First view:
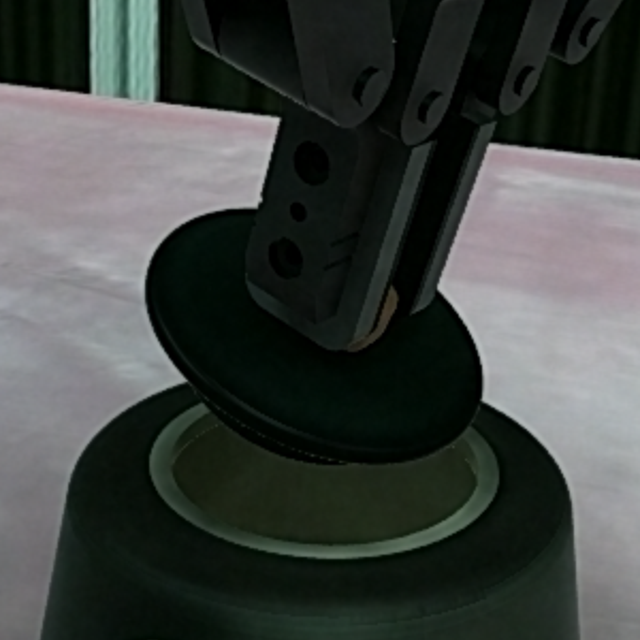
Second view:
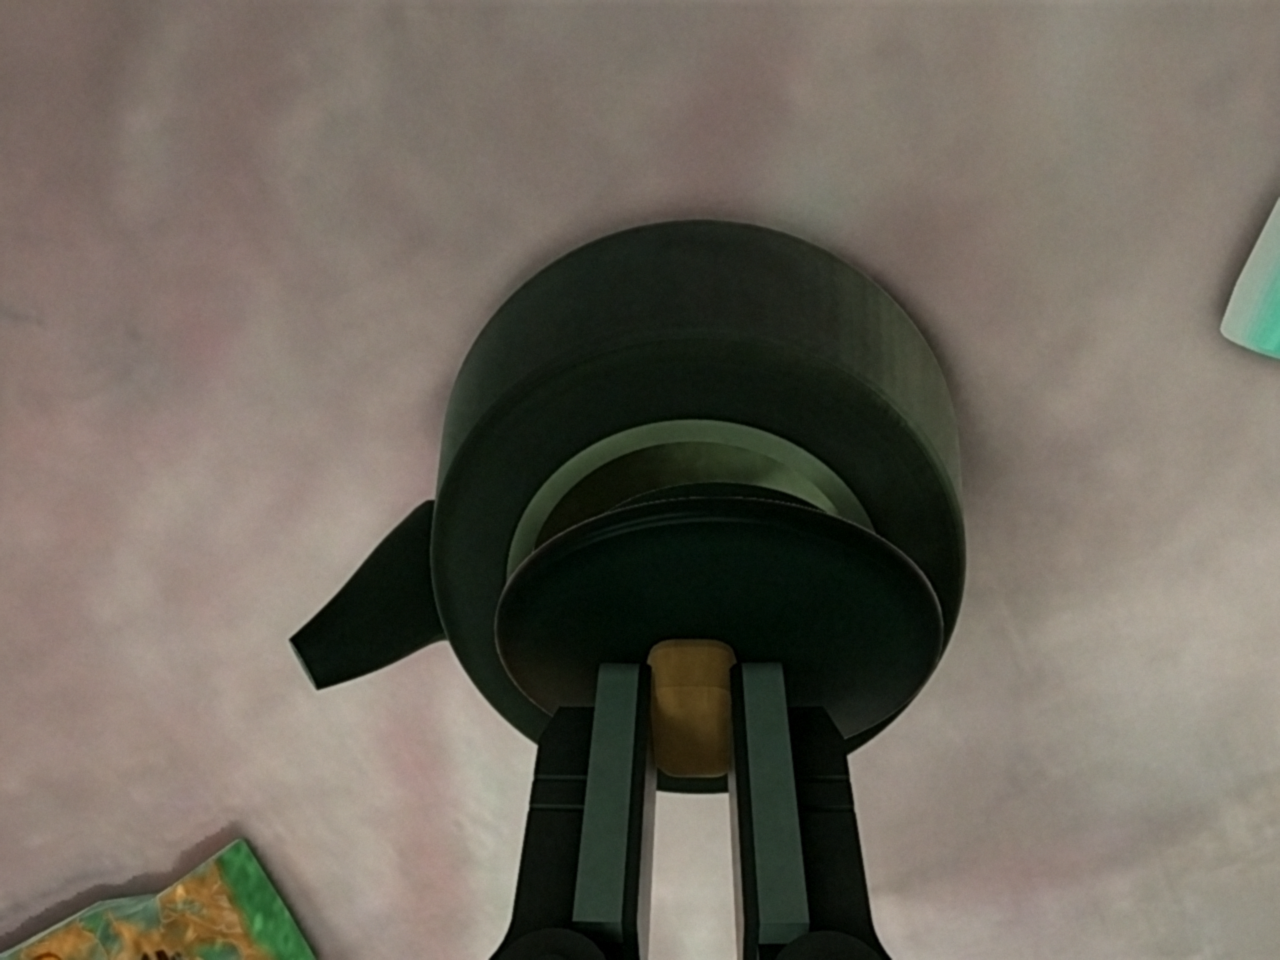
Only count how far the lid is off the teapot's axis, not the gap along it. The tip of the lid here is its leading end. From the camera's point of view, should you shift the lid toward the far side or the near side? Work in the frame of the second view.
The far side

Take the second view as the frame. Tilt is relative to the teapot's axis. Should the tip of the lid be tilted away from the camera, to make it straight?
Yes

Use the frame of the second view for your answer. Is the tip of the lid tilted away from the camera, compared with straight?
No

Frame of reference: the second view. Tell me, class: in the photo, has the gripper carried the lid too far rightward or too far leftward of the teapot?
It has carried it too far rightward.

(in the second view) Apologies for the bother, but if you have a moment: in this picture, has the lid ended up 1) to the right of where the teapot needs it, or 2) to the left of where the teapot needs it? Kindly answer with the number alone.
1

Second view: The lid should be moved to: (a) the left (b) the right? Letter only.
a
